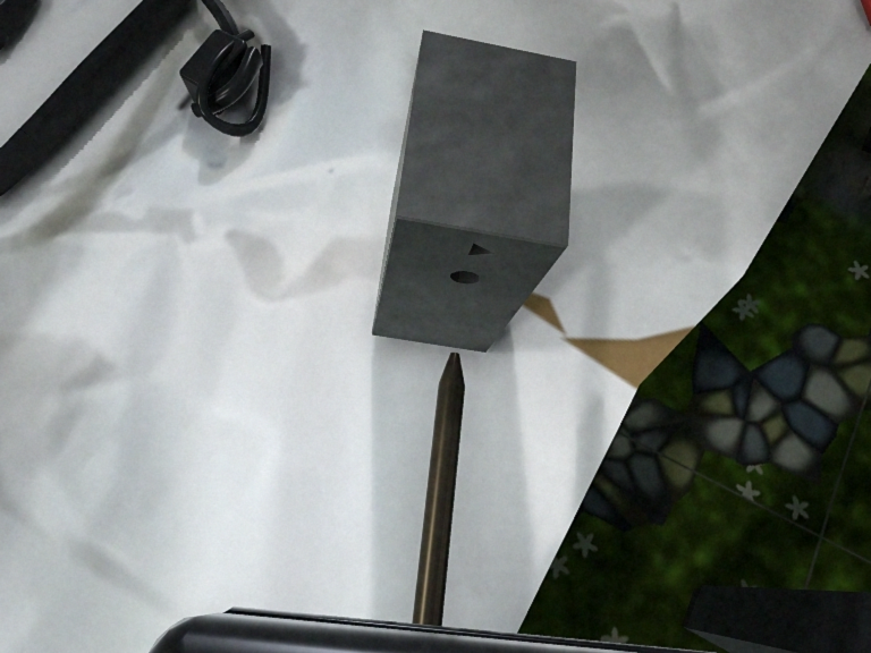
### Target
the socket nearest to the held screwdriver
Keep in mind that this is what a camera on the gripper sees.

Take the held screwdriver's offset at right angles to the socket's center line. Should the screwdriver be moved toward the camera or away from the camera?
toward the camera
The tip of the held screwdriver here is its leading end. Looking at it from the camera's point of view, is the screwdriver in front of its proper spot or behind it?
behind
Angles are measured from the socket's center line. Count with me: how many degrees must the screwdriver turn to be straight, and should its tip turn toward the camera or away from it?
2.8 degrees, away from the camera.
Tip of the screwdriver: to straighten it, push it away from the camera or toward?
Away
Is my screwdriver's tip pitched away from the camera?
No.
